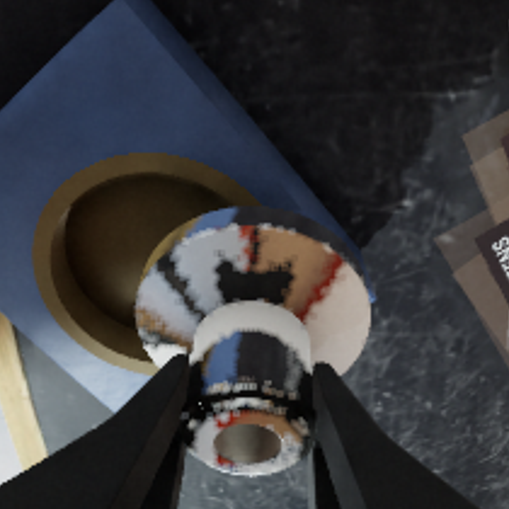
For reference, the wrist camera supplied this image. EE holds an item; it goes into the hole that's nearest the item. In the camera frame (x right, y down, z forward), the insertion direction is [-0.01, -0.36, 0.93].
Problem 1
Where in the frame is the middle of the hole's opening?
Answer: (156, 277)
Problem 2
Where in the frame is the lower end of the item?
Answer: (253, 306)
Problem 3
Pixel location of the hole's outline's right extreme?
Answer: (266, 294)
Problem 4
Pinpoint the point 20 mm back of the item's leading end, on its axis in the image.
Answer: (250, 362)
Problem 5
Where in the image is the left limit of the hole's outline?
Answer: (49, 258)
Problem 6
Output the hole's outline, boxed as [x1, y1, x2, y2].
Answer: [50, 172, 267, 363]
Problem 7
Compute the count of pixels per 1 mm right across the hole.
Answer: 3.6
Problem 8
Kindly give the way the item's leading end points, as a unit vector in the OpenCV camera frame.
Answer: [0.02, -0.44, 0.90]
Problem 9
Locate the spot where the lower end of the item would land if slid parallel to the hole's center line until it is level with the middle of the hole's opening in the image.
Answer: (253, 270)
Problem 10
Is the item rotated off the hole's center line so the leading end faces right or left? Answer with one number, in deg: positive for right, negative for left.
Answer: 1
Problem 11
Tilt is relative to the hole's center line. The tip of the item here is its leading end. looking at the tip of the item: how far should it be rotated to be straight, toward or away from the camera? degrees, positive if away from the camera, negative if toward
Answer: +5°
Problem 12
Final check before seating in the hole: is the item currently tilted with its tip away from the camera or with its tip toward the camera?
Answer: It is tilted with its tip 5° toward the camera.
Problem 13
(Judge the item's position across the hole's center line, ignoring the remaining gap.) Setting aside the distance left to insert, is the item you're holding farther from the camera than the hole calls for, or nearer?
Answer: Nearer
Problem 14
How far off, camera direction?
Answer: 7.2 mm too close to the camera.
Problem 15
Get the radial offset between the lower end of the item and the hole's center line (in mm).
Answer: 27.3
